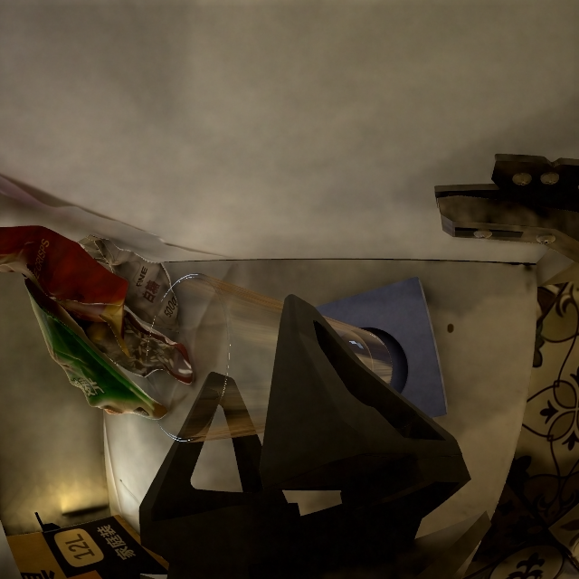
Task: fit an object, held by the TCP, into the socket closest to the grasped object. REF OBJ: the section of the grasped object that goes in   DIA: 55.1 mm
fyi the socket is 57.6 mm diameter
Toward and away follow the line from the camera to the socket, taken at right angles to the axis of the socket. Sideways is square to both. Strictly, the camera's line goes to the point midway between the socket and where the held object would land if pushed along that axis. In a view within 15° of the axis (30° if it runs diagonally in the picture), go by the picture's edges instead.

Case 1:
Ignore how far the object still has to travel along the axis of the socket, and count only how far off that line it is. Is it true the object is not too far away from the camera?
No
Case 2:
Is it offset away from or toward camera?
Away
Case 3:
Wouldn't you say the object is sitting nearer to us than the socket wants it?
No
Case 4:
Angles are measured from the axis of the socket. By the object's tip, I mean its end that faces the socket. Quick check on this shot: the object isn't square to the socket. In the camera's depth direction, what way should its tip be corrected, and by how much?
Away from the camera, 7°
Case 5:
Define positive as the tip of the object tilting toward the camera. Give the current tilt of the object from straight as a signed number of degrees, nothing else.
7
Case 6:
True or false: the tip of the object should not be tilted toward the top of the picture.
False
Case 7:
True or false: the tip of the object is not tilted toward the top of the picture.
True
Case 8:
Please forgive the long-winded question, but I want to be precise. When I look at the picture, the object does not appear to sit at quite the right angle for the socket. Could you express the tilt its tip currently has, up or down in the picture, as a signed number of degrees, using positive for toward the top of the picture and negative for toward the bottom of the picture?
-8°
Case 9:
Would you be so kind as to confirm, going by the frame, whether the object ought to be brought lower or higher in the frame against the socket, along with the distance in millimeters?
Lower, 1.9 mm
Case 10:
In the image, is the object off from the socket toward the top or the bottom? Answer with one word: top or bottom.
top
